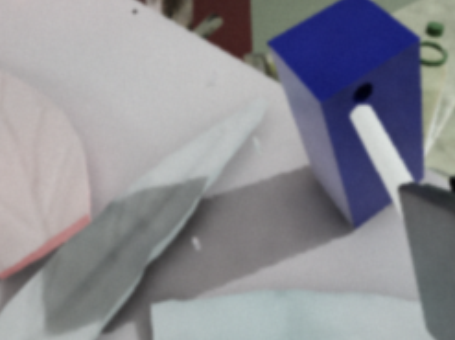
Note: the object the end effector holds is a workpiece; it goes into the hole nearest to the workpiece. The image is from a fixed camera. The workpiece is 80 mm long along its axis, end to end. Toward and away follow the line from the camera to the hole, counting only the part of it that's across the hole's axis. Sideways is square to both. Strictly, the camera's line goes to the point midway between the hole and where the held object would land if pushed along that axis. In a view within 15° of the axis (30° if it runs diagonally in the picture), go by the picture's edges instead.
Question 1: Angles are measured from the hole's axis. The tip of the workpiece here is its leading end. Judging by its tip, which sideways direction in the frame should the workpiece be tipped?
Left

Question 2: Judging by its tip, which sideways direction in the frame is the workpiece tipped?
Right

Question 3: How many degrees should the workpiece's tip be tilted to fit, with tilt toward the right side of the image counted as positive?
-12°

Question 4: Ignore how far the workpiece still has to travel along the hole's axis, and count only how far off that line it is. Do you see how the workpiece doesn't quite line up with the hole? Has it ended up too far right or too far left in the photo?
It's ended up too far left.
